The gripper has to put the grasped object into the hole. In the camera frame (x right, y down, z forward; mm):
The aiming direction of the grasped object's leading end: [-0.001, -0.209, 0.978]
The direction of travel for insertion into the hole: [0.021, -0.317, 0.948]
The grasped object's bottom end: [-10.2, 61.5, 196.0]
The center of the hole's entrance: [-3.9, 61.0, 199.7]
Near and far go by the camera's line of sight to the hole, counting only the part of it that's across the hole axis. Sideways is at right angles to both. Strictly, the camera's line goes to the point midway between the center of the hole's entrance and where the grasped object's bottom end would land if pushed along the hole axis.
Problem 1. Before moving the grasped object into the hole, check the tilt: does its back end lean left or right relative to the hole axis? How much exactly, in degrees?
0.7° right
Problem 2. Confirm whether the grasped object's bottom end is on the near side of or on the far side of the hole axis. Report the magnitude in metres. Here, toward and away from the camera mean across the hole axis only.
0.0001 m to the near side
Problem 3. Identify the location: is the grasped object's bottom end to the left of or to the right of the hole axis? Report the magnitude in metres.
0.0062 m left
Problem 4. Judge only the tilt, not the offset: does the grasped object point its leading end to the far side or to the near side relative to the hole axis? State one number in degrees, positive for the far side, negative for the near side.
+6.5
